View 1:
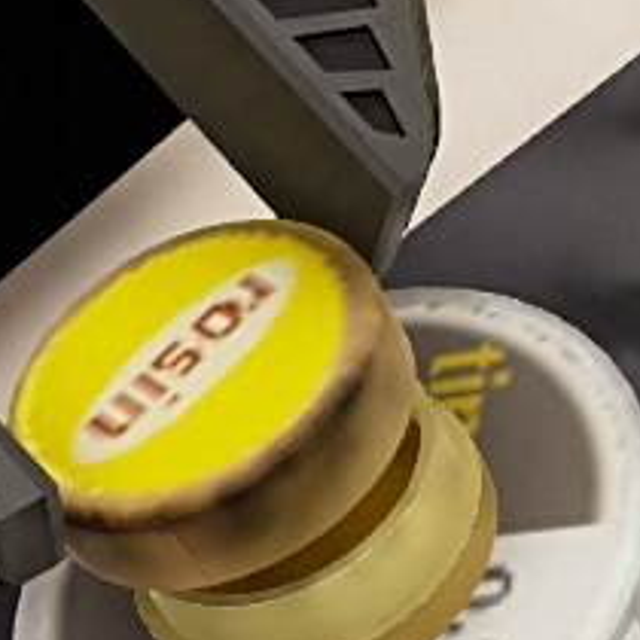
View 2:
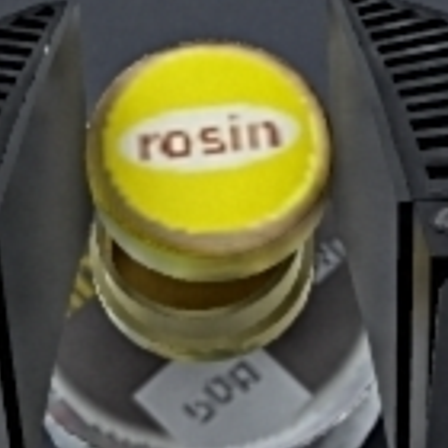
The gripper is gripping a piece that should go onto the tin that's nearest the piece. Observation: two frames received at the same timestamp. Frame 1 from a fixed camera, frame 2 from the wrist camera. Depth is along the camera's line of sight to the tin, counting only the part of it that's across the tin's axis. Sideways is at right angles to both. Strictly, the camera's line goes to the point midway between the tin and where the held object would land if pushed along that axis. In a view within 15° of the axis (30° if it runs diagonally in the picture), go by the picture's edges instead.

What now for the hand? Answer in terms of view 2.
Shift the piece 2.4 mm left and 2.5 mm towards the camera. Then slide it straight on.
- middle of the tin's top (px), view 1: (273, 468)
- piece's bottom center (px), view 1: (227, 428)
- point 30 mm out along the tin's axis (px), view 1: (113, 194)
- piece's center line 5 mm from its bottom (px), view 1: (200, 384)
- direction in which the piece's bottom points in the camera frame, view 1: [0.40, 0.67, 0.62]
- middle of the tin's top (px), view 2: (198, 223)
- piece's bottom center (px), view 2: (211, 171)
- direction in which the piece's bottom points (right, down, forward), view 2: [0.00, 0.44, 0.90]
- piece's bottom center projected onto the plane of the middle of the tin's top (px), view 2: (214, 204)
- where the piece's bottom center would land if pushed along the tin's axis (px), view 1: (271, 502)

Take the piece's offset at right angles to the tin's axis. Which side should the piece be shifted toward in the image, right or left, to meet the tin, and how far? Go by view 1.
Right, 1.4 mm

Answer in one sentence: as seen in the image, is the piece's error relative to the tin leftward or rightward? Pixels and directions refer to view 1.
Its error is leftward.
